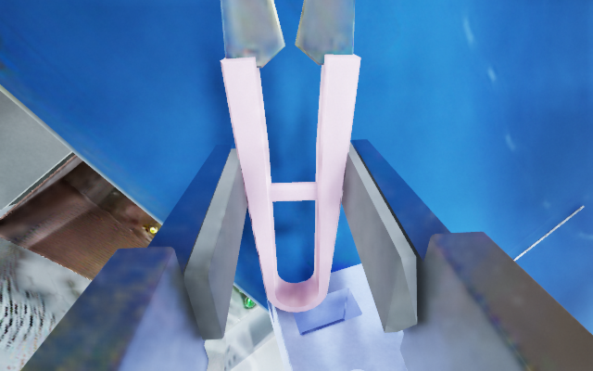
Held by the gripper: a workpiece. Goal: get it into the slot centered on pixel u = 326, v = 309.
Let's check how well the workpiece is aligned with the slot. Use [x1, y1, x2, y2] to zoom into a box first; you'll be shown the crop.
[190, 31, 530, 371]
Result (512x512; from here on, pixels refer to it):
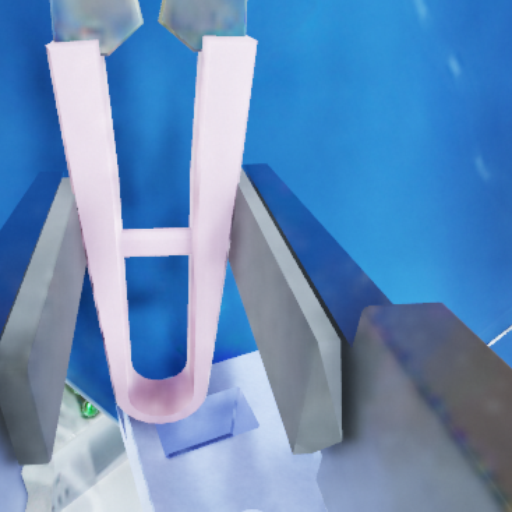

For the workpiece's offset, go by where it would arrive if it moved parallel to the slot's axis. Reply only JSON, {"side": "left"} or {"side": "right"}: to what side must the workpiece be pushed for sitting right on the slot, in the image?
{"side": "right"}

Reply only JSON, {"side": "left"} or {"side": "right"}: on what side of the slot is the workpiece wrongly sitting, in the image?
{"side": "left"}

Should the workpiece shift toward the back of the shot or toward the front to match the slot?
Toward the front

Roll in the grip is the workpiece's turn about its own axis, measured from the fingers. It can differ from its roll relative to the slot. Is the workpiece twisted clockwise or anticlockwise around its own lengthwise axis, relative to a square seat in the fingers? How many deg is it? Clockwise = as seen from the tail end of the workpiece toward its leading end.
clockwise, 1 degree

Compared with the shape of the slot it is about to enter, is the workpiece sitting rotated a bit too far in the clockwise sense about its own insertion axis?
Yes

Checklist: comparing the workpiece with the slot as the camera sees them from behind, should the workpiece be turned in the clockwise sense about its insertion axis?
No

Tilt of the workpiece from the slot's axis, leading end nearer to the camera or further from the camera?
nearer

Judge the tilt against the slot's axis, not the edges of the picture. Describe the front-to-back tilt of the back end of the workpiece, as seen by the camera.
Leaning away from the camera
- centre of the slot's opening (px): [205, 420]
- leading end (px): [160, 406]
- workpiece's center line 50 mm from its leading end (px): [155, 209]
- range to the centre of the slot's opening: 10.7 cm
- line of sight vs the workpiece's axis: 38 degrees
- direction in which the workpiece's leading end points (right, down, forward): [0.02, 0.87, 0.50]
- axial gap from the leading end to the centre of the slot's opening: 2 mm
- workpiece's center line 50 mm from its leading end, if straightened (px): [153, 234]
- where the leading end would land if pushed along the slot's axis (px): [161, 411]
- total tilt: 9 degrees
